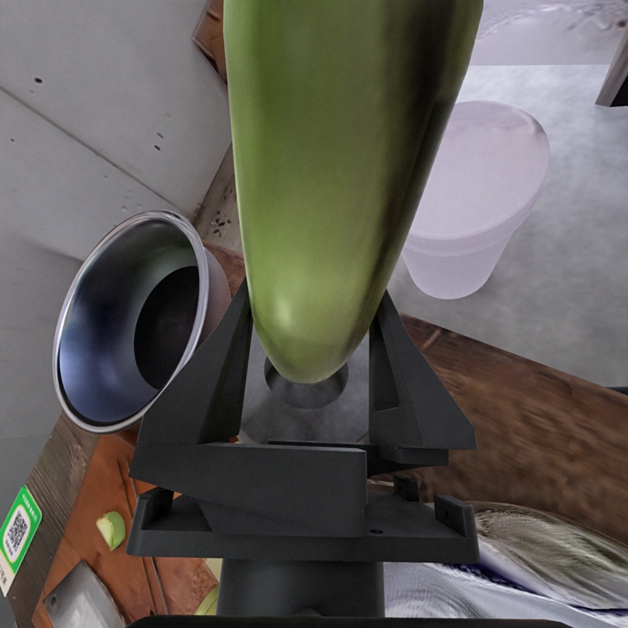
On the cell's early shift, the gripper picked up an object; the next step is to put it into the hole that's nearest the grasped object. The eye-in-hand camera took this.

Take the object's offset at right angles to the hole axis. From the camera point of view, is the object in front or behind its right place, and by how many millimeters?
Behind, 3.3 mm

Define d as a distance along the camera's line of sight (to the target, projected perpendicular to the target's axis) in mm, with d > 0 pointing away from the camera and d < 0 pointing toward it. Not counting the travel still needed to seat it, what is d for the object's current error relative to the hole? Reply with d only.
3.3

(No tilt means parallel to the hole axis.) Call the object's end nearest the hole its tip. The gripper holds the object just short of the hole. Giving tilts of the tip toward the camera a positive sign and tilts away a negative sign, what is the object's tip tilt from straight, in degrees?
-2°

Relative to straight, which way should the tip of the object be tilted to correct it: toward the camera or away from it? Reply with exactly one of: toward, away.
toward

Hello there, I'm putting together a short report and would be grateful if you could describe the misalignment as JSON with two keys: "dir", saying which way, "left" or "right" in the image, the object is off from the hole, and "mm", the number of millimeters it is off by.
{"dir": "left", "mm": 2.2}
